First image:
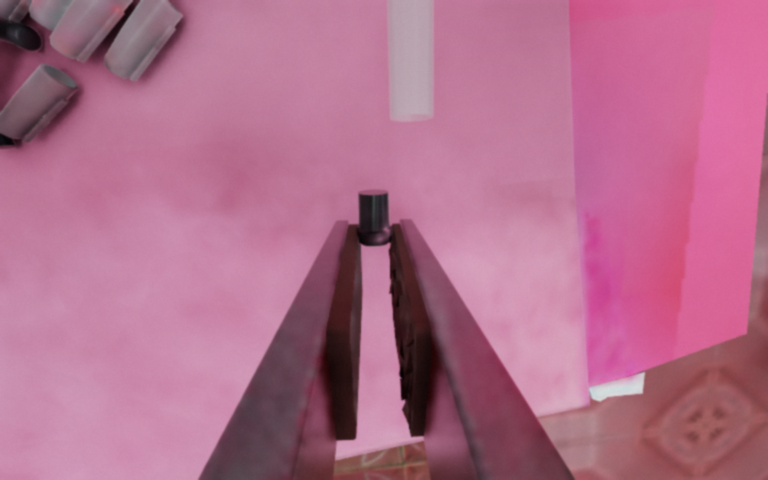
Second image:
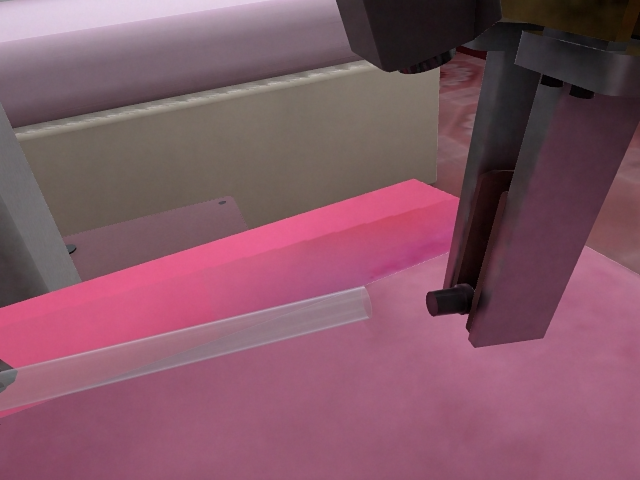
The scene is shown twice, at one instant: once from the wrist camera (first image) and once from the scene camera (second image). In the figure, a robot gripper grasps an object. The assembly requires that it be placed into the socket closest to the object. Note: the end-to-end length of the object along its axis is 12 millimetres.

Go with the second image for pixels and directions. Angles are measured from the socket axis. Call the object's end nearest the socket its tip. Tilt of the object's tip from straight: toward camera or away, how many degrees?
Toward, 3.8°
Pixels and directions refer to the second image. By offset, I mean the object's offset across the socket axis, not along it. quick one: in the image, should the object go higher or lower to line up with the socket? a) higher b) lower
a
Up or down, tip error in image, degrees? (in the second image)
Up 5.1°
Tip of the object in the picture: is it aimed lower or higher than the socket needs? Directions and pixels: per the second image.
higher
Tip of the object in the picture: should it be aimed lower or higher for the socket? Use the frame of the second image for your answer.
lower
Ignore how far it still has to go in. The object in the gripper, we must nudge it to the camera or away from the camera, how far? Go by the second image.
Away from the camera, 8.0 mm.
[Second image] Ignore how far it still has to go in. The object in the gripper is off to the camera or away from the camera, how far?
To the camera, 8.0 mm.
